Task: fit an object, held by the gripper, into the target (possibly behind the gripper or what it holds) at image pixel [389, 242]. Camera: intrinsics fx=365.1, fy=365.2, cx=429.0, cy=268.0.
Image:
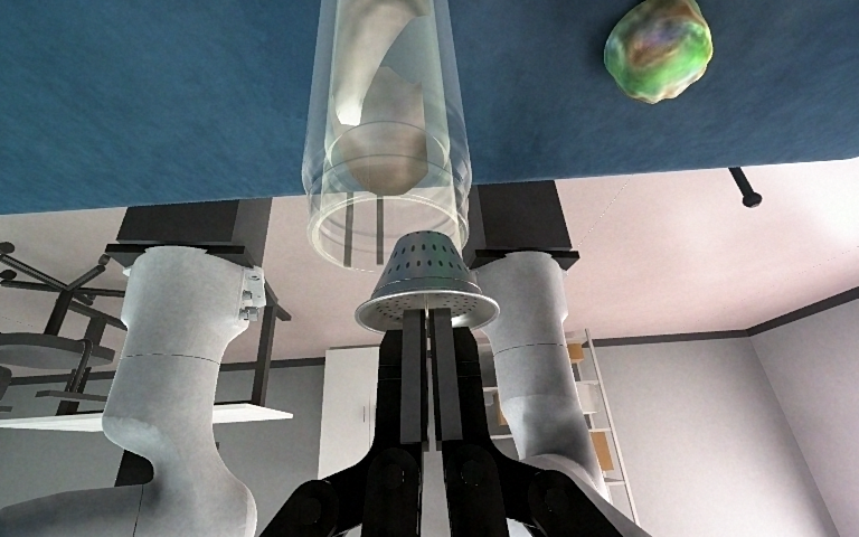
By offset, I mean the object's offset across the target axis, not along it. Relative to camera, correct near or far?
Near
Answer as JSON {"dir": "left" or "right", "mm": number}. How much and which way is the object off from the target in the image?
{"dir": "right", "mm": 12.0}
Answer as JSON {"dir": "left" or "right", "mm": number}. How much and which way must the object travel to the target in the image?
{"dir": "left", "mm": 12.0}
